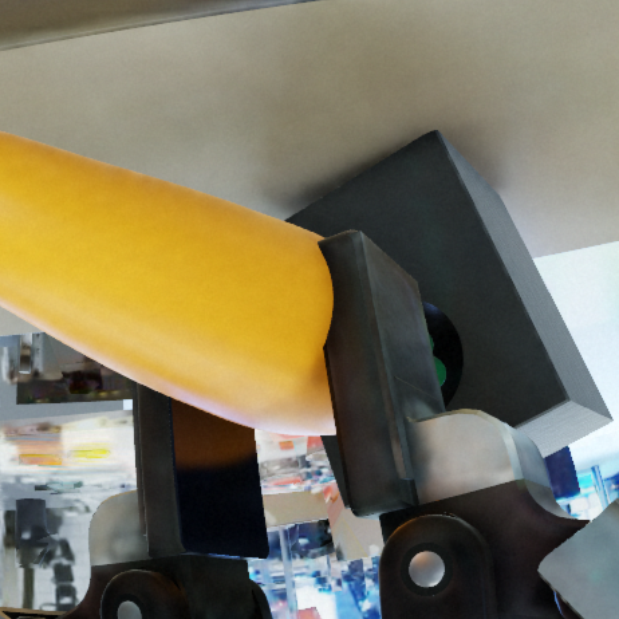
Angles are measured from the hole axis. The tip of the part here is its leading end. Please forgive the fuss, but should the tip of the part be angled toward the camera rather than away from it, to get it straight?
Yes
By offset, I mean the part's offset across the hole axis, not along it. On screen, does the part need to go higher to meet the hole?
Yes
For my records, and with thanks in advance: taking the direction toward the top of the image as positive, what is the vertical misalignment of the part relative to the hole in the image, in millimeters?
-1.4 mm
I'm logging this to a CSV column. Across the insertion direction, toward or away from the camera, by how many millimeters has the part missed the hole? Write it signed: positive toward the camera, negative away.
3.0
